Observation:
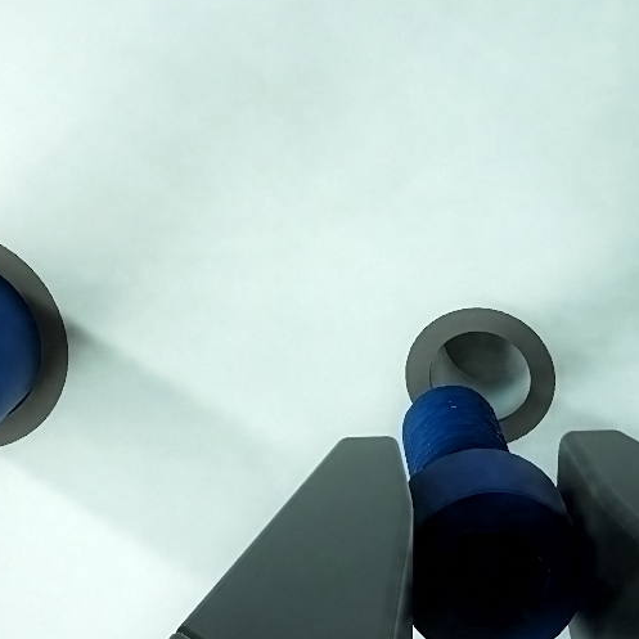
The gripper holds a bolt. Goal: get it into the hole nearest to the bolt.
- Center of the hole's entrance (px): x=479, y=378
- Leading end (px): x=448, y=427
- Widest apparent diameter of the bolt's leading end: 96 px
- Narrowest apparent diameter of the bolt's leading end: 89 px
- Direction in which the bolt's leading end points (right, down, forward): [-0.02, -0.25, 0.97]
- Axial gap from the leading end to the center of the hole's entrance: 6 mm
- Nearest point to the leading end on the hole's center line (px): x=472, y=404
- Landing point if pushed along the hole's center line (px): x=456, y=401
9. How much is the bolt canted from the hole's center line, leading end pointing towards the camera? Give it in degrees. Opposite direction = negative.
-7
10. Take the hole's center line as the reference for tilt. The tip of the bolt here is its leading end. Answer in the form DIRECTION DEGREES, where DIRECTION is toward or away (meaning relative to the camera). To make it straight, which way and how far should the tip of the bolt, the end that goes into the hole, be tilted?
toward 7
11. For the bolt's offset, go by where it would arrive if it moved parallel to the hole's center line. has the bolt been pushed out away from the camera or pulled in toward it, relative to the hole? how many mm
pushed out away from the camera, 3 mm
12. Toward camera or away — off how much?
3 mm away from the camera.
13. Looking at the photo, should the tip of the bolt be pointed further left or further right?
It should be pointed further right.
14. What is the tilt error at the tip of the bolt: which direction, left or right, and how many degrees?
Left, 11°
